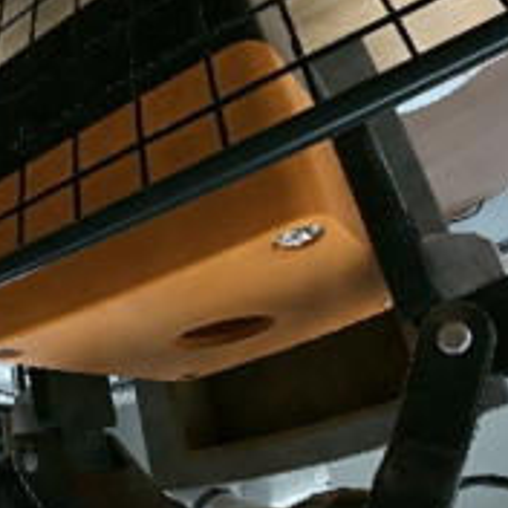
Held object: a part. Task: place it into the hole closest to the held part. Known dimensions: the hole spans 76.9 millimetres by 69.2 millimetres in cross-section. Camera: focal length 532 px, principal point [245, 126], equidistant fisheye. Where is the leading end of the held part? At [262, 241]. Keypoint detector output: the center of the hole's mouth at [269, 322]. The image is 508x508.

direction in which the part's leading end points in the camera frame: [0.45, 0.42, 0.79]
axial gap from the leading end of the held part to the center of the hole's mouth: 17.7 mm
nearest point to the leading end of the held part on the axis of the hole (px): [243, 315]
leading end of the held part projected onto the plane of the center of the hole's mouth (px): [286, 254]
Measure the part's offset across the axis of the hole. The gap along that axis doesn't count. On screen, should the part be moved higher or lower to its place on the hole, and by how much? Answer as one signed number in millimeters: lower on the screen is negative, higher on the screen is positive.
-21.8 mm
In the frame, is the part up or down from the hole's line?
It's up from the line in the frame.
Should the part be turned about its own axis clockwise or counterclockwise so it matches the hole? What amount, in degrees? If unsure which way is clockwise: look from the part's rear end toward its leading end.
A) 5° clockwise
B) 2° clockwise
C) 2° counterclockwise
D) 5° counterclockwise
B
